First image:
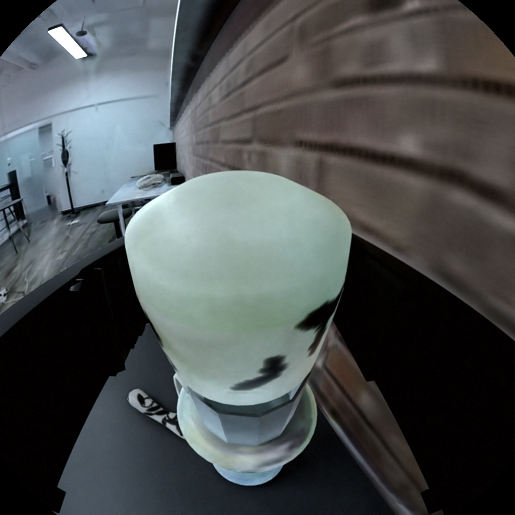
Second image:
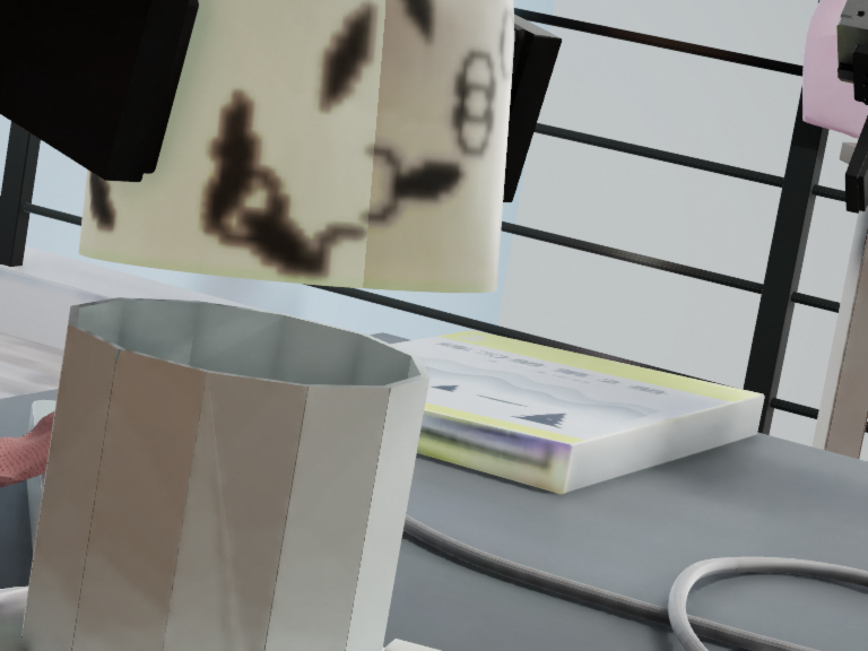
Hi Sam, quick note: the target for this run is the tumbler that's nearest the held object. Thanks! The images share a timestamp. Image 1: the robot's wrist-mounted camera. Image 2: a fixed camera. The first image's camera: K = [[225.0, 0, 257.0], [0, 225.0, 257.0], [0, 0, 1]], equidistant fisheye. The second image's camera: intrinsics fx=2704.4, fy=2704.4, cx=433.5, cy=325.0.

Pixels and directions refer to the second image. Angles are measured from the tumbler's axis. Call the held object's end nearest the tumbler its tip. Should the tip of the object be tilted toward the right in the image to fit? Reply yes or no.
no

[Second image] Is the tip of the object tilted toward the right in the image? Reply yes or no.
yes

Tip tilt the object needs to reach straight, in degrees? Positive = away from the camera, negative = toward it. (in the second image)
+7°

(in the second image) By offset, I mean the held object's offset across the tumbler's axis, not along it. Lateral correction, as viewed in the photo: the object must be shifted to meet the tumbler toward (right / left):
Left

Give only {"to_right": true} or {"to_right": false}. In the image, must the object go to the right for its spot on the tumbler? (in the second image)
{"to_right": false}

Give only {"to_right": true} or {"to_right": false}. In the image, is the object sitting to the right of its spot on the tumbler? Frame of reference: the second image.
{"to_right": true}

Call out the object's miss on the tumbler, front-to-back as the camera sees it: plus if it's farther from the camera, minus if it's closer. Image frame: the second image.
-3.0 mm

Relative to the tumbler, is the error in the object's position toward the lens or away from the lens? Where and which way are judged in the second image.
Toward the lens

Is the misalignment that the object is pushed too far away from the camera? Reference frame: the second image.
No
